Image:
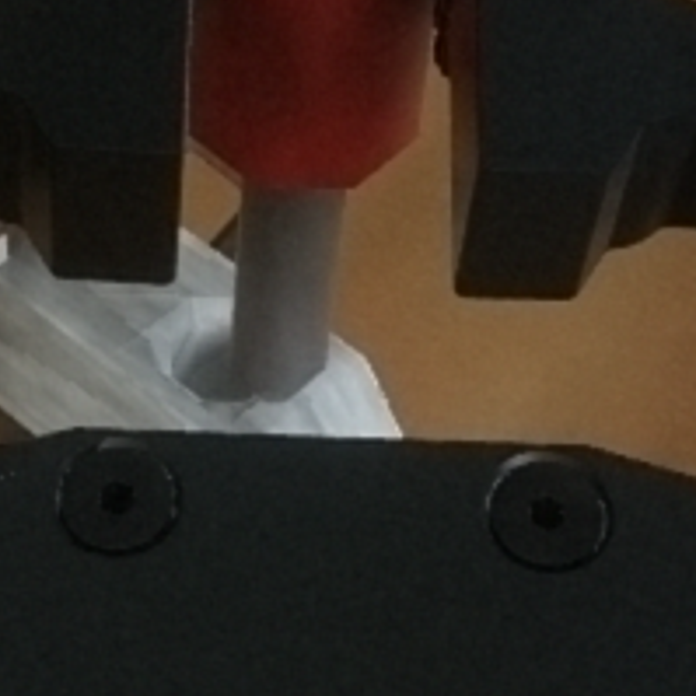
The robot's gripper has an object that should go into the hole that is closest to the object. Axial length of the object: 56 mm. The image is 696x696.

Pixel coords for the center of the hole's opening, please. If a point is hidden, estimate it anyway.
(223, 348)
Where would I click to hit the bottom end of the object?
(274, 389)
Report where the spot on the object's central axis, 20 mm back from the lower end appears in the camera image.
(293, 188)
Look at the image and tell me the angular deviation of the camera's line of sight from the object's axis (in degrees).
36
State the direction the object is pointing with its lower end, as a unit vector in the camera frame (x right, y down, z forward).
[-0.03, 0.70, 0.71]
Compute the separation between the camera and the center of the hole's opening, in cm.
17.6 cm
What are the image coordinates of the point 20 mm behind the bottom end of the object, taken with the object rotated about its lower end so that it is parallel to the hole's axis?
(299, 162)
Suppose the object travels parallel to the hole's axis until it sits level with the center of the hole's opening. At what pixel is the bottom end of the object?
(271, 415)
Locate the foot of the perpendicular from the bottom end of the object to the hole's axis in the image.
(226, 322)
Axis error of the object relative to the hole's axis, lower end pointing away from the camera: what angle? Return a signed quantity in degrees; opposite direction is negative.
+6
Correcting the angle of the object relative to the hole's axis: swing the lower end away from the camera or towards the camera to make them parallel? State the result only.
towards
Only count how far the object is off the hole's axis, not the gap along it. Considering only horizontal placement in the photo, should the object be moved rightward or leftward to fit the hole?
It should be moved leftward.
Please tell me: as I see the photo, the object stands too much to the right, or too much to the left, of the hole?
Too much to the right
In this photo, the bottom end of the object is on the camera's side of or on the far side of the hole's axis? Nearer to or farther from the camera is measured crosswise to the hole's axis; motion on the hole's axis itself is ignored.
camera's side
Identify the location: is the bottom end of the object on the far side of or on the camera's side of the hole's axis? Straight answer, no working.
camera's side
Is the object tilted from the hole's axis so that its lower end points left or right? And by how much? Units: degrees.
1° right
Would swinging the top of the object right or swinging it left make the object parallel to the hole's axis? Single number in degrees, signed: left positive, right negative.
-1
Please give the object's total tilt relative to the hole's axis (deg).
6
